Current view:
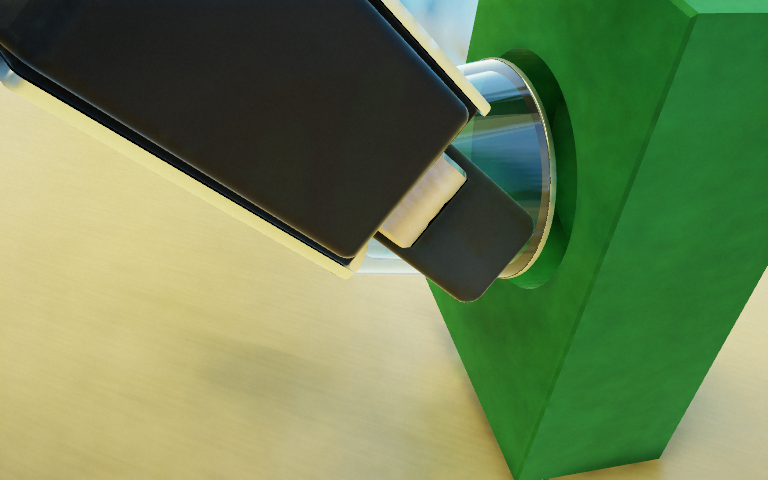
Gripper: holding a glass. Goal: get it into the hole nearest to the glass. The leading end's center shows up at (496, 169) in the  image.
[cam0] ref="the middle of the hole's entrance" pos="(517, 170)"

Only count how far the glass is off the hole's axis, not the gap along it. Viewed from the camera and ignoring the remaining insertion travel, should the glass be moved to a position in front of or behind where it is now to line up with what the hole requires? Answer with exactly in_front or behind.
in_front

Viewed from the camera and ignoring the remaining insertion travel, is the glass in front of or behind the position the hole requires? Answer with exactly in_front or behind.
behind

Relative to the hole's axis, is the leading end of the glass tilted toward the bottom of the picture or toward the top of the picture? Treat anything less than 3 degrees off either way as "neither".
neither

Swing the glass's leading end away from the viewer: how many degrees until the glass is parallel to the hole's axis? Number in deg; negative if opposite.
-5

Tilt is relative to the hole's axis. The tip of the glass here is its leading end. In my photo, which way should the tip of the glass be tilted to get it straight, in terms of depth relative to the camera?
Toward the camera
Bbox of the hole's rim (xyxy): [471, 48, 577, 288]
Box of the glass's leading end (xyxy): [447, 57, 557, 277]
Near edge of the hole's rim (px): (577, 166)
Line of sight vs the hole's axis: 65 degrees
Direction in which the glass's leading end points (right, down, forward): [0.93, -0.11, 0.36]
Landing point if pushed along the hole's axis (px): (515, 168)
